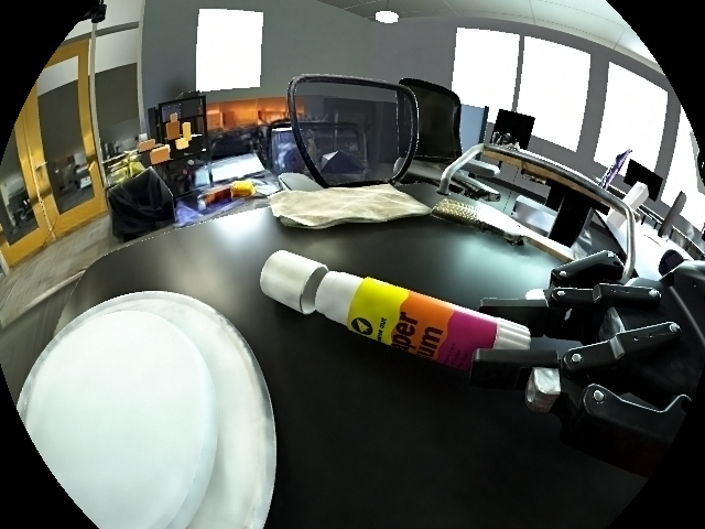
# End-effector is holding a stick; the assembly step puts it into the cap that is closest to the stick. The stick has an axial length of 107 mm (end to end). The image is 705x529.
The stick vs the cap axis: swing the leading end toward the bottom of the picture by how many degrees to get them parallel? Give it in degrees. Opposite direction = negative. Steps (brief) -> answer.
Leading end at (325, 291)
50 mm back along its center line: (413, 322)
If it were straight, that would be at (412, 325)
The difference has a component of 2.7 px toward the top of the picture
At about 2.0 px/mm, that's 2.7 / 2.0 = 1.4 mm
Its back end leans asin(1.4 / 50) = 2° that way, so its leading end points toward the bottom of the picture
Answer: -2
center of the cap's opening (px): (315, 290)
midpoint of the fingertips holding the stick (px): (477, 341)
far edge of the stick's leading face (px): (333, 294)
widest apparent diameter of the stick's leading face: 43 px
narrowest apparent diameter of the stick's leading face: 17 px
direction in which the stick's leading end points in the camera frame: [-0.90, -0.28, 0.34]
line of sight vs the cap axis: 64°
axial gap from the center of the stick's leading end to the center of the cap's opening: 7.1 mm
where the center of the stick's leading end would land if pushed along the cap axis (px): (315, 287)
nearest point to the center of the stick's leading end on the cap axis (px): (326, 294)
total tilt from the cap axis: 2°
